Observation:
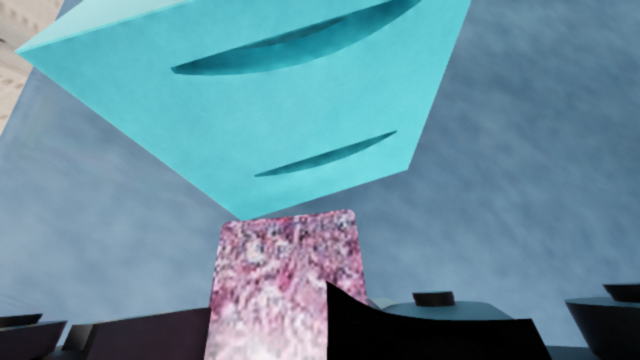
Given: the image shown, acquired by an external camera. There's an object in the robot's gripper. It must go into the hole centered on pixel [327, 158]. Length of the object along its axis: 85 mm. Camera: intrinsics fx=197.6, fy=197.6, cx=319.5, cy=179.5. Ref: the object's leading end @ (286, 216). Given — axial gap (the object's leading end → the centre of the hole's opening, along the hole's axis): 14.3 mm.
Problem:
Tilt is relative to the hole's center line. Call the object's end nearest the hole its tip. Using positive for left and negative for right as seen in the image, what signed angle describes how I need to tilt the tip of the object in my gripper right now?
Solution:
11.9°
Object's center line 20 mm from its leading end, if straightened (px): (296, 265)
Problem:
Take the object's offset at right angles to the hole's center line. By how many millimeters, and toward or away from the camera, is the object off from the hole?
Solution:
12.1 mm away from the camera.
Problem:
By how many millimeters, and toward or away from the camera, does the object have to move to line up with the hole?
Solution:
12.1 mm toward the camera.
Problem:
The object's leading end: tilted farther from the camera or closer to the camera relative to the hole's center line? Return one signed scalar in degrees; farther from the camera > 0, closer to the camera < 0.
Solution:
-6.1
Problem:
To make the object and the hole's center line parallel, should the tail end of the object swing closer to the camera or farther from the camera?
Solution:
Closer
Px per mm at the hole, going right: 2.4
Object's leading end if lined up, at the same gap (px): (338, 186)
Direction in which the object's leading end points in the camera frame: [-0.06, -0.88, 0.47]
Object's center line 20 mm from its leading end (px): (286, 268)
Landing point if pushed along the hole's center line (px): (281, 187)
